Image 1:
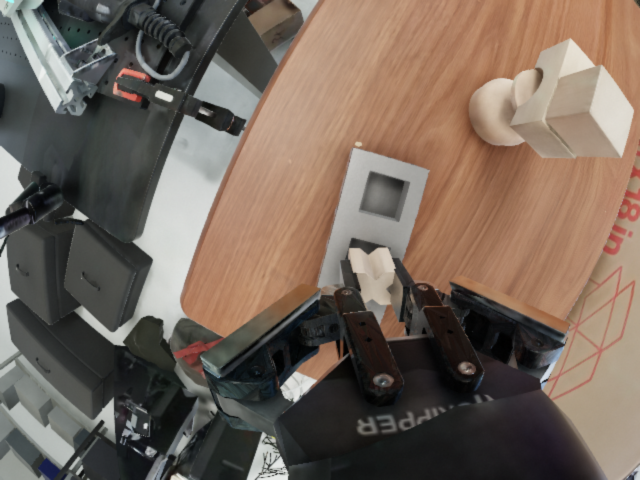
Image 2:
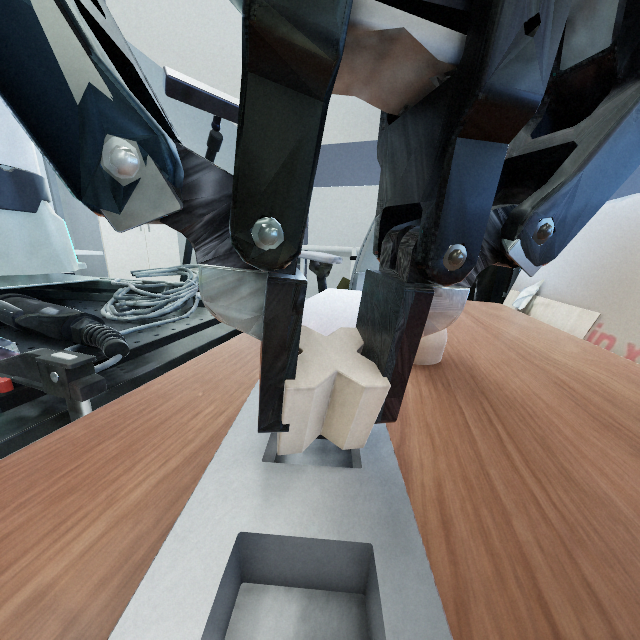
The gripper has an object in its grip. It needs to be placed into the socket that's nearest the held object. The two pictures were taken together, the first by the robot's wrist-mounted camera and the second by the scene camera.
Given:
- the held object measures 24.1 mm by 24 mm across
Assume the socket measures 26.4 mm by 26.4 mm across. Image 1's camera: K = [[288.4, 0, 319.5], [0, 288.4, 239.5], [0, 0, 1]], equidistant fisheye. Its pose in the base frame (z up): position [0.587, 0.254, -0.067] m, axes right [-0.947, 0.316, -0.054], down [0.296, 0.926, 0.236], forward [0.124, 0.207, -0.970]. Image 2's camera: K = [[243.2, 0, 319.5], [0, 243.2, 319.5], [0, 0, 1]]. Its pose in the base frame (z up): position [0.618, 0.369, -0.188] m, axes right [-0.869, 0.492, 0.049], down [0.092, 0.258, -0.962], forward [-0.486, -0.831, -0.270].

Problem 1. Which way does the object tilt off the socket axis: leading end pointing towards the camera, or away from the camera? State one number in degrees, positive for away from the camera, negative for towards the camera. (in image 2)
15
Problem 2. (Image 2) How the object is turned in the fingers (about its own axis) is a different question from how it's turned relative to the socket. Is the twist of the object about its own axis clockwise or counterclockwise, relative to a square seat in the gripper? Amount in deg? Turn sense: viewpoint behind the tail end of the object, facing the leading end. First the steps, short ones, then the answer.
Across its leading end, its midline runs from (276, 415) to (352, 412)
Square in the fingers, that would run from (276, 416) to (352, 412)
So it's rolled about 1° clockwise
Final answer: clockwise, 1°
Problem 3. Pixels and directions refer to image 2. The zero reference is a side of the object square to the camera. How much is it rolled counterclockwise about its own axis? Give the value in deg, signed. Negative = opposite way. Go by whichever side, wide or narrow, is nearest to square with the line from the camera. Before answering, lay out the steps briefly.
Across its leading end, its midline runs from (276, 415) to (352, 412)
Square to the camera, that would run from (278, 404) to (354, 424)
So it's rolled about 20° counterclockwise
Final answer: 20
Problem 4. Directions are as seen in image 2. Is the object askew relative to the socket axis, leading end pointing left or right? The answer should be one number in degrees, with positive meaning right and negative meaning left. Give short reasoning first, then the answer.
Leading end at (316, 414)
20 mm back along its center line: (327, 365)
If it were straight, that would be at (319, 354)
The difference has a component of 8.6 px right
At about 3.64 px/mm, that's 8.6 / 3.64 = 2.4 mm
Its tail end leans asin(2.4 / 20) = 7° that way, so its leading end points left
Final answer: -7
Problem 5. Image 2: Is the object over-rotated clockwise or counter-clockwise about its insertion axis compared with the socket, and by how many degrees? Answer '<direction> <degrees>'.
counter-clockwise 14
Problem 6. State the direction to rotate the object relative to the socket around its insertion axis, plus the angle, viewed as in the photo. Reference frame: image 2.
clockwise, 14°
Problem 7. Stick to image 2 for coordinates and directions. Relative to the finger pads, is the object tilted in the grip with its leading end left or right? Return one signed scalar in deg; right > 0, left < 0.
0
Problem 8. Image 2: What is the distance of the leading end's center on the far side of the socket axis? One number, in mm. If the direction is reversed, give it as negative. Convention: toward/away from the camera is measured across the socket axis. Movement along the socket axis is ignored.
0.4
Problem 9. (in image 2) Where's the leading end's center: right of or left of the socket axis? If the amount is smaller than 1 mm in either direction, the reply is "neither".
neither
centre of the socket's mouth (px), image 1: (365, 262)
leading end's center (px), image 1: (366, 264)
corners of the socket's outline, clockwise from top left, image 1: (351, 237), (391, 247), (379, 285), (340, 275)
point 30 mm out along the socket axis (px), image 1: (371, 279)
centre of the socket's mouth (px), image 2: (314, 430)
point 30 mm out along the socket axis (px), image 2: (319, 339)
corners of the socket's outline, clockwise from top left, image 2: (281, 402), (353, 407), (362, 469), (261, 461)
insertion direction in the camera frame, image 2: [-0.05, 0.96, 0.27]
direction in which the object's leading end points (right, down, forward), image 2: [-0.16, 0.84, 0.51]
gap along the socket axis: 5.4 mm
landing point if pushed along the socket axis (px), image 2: (315, 429)
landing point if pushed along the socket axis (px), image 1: (366, 261)
